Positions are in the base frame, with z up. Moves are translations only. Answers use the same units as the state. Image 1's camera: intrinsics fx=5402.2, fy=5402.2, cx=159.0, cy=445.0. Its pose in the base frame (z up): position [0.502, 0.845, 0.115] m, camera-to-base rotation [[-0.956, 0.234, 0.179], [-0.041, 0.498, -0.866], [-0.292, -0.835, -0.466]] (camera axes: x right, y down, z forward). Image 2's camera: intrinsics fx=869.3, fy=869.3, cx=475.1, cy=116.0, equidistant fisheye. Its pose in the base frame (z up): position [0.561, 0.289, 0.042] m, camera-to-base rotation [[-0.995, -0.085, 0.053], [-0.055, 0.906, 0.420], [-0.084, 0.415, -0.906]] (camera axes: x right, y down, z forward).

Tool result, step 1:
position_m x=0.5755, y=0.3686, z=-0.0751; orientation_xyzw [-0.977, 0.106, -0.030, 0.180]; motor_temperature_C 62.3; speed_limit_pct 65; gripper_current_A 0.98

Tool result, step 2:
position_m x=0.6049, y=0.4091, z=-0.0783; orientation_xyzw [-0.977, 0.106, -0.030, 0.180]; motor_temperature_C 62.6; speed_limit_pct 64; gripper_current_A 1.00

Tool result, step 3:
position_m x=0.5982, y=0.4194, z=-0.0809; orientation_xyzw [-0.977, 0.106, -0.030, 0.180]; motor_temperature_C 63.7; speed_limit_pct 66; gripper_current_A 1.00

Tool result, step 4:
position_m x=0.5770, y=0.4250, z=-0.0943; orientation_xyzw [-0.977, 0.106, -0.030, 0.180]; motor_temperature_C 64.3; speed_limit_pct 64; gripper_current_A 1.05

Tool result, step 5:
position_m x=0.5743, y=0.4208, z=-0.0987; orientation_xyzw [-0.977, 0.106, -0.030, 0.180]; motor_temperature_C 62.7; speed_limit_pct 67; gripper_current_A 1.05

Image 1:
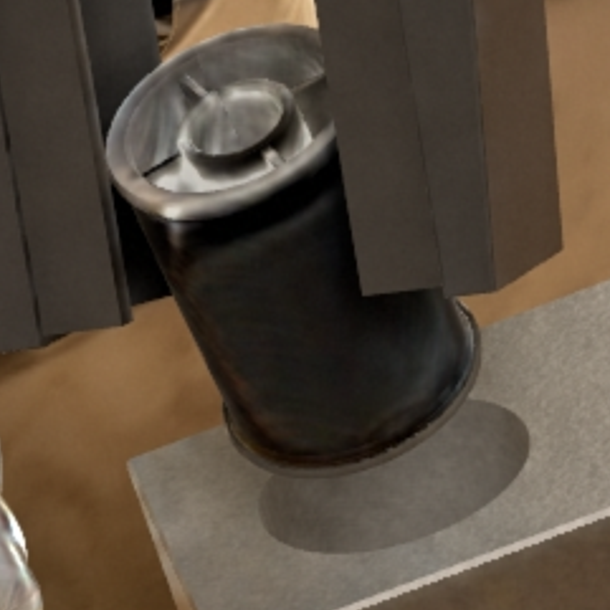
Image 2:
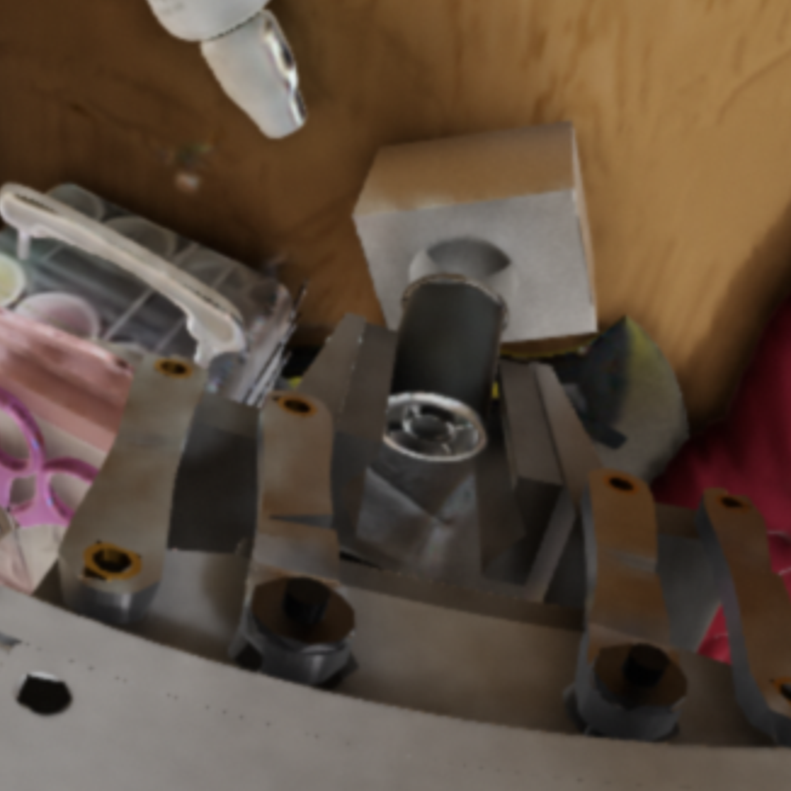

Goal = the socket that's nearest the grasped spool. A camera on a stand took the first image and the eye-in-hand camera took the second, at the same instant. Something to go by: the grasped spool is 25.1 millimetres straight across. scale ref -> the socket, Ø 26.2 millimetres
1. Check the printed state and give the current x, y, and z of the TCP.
x=0.5743, y=0.4208, z=-0.0987
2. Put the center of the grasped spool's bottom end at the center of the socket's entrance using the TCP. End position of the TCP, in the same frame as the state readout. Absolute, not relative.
x=0.5735, y=0.4203, z=-0.1095
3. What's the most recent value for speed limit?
67%
